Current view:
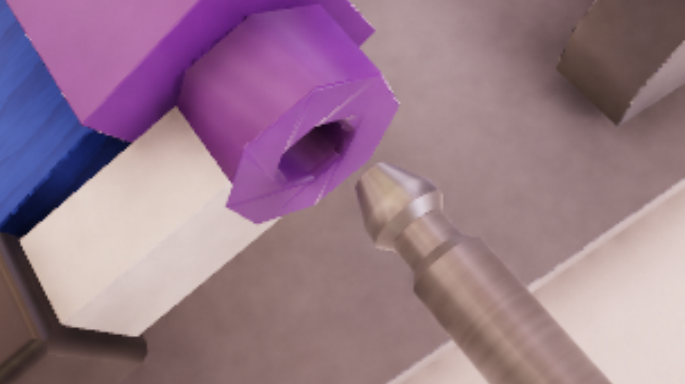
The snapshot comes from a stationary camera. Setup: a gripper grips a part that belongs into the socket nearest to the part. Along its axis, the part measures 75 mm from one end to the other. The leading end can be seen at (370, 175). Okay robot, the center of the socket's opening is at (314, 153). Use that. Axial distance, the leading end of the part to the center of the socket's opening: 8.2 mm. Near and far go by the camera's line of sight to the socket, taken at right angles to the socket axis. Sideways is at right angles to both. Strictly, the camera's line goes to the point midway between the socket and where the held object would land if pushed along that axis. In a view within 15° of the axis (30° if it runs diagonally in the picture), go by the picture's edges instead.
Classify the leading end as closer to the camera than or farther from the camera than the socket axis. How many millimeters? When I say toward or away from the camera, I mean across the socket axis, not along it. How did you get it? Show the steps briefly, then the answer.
Leading end at (370, 175), socket at (314, 153)
Gap along the axis ≈ 8.2 mm
Pushed straight in, it lands at (322, 118)
Its miss has a component of 21.9 px closer to the camera
Scale that way ≈ 4.06 px/mm
Offset = 21.9 / 4.06 = 5.4 mm
Answer: Closer, 5.4 mm
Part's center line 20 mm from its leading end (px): (508, 336)
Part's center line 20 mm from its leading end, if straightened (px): (507, 337)
